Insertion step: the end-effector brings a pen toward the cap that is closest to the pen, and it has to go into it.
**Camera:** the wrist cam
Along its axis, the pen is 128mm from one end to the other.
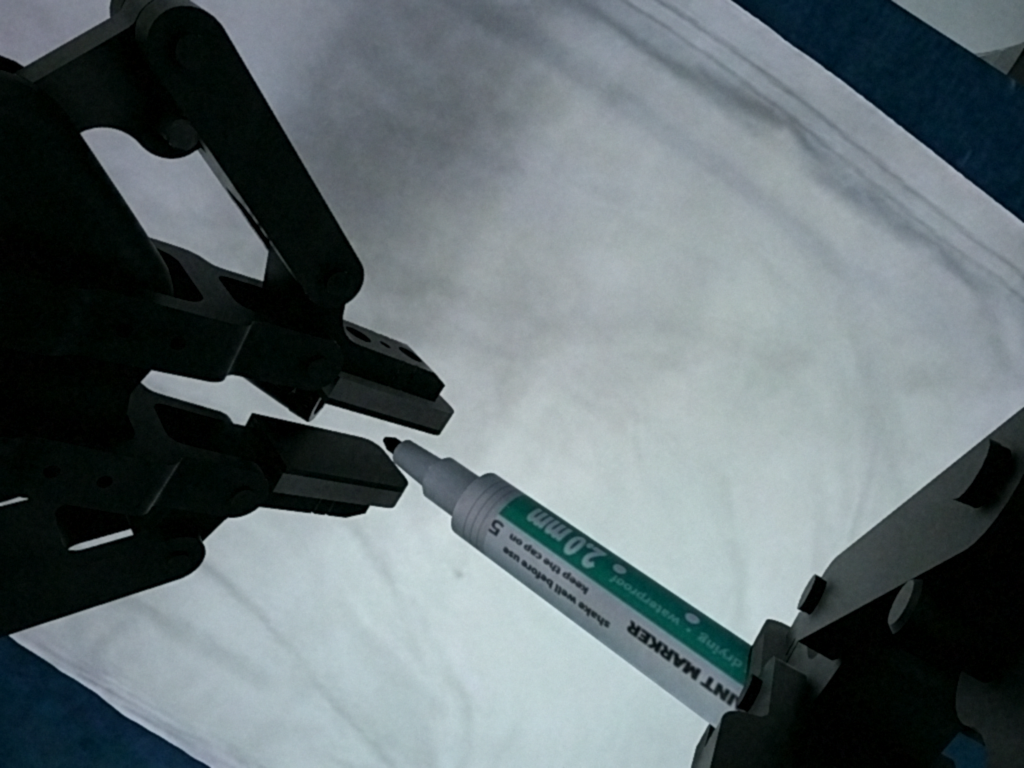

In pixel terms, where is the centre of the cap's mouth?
[327, 395]
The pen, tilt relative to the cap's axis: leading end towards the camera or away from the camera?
away
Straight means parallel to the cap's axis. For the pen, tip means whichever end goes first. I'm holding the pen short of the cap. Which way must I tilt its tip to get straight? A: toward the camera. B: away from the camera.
A
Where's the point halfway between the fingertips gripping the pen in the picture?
[785, 724]
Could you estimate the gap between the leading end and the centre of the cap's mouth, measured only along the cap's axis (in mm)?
18.1 mm
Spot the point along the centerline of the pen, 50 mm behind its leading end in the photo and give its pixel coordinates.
[537, 546]
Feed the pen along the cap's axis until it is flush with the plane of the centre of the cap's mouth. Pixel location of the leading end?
[323, 400]
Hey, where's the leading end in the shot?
[384, 439]
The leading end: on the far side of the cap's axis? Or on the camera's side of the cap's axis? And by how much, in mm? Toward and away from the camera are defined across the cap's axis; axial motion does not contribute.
0.0 mm
